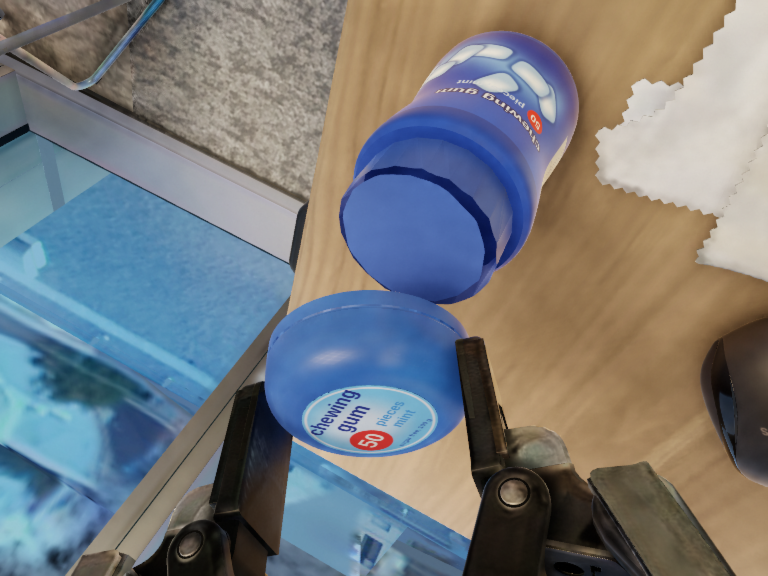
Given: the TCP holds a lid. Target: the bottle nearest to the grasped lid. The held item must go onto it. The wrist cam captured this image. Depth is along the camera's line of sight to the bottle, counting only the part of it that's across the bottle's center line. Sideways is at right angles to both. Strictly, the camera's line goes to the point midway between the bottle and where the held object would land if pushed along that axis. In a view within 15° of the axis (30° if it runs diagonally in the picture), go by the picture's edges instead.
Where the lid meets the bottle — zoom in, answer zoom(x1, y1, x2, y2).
zoom(160, 130, 590, 560)
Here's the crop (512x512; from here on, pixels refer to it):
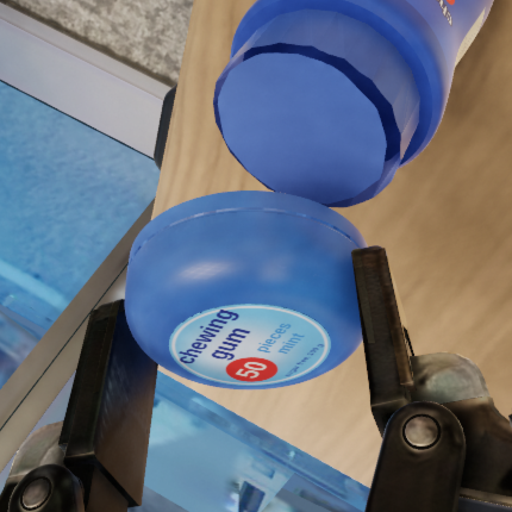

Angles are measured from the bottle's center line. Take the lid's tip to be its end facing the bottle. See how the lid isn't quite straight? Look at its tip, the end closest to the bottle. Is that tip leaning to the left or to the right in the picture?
Left

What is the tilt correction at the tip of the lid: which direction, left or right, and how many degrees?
Right, 24°

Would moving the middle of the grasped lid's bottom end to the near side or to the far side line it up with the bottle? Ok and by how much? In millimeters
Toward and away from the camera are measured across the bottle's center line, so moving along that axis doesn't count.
18.1 mm to the near side
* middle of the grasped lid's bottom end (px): [250, 266]
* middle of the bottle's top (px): [298, 133]
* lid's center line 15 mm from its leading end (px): [250, 323]
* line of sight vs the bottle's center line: 42°
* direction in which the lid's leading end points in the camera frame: [-0.01, -0.73, 0.68]
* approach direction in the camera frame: [0.40, -0.62, 0.68]
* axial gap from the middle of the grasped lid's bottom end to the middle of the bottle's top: 26.8 mm
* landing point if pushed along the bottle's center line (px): [294, 193]
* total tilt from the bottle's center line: 25°
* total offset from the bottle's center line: 19.4 mm
